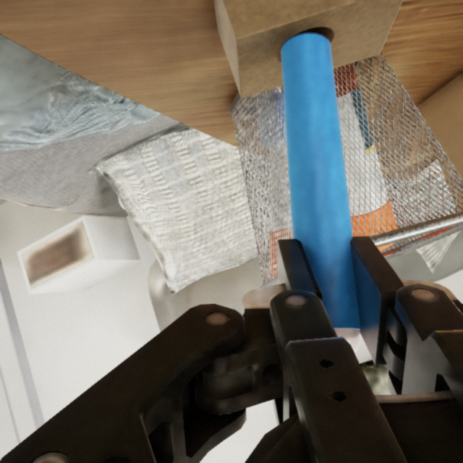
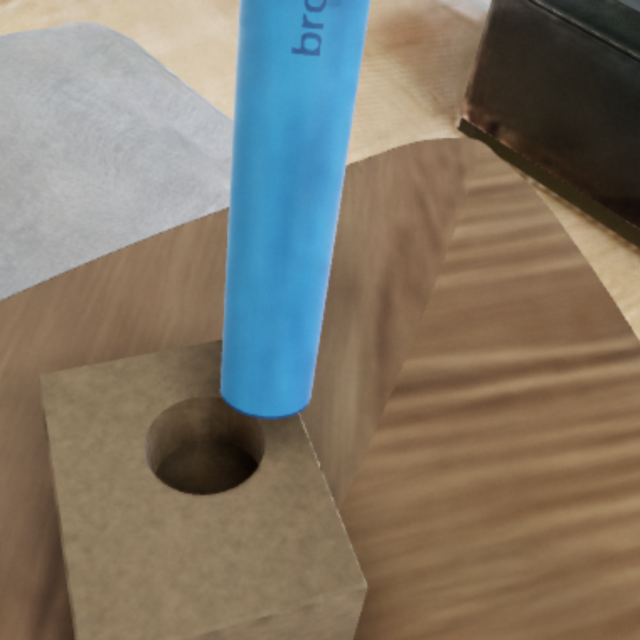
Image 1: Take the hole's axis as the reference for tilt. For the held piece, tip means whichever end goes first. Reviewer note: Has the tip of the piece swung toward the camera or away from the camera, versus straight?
The tip has swung 12° away from the camera.

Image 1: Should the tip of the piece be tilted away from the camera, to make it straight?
No

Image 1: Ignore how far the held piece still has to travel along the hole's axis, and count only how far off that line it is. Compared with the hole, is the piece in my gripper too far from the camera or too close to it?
It's too close to the camera.

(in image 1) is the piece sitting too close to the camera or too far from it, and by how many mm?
too close to the camera, 13.2 mm

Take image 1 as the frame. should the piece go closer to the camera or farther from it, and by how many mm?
farther from the camera, 13.2 mm

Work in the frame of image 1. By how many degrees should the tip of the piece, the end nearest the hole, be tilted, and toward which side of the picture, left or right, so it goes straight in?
13° to the left

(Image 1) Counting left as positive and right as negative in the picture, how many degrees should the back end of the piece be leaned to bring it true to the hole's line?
-13°
